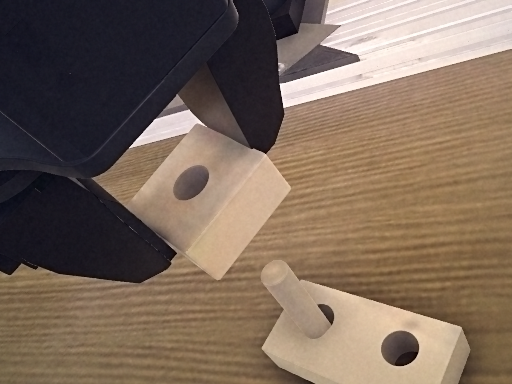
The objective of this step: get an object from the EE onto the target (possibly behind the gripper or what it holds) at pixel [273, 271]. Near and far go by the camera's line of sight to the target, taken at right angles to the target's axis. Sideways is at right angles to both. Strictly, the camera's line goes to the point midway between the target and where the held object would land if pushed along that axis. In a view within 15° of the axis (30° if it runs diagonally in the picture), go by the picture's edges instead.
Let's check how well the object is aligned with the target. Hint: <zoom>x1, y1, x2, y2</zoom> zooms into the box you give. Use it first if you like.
<zoom>110, 120, 330, 340</zoom>
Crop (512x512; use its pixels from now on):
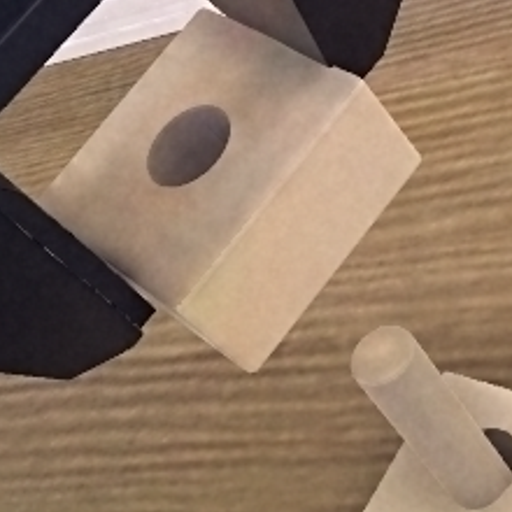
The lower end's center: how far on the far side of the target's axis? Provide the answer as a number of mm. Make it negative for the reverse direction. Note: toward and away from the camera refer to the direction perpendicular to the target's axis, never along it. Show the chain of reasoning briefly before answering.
Lower end at x=261, y=216, target at x=379, y=353
Gap along the axis ≈ 27.5 mm
Pushed straight on, it lands at x=364, y=348
Its miss has a component of 13.2 px further from the camera
Scale that way ≈ 5.74 px/mm
Offset = 13.2 / 5.74 = 2.3 mm
Final answer: 2.3
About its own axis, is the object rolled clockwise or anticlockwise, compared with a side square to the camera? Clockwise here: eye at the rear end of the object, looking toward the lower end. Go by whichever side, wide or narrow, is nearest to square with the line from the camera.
Anticlockwise
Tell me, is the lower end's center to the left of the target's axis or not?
Yes
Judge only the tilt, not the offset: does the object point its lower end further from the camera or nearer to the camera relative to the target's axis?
Further
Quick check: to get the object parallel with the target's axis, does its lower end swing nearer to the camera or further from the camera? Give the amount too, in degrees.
Nearer, 5°
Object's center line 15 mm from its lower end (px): x=188, y=144
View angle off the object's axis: 46°
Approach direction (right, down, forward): [0.44, 0.64, 0.63]
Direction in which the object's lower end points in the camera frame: [0.46, 0.54, 0.70]
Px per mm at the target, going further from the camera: 5.8
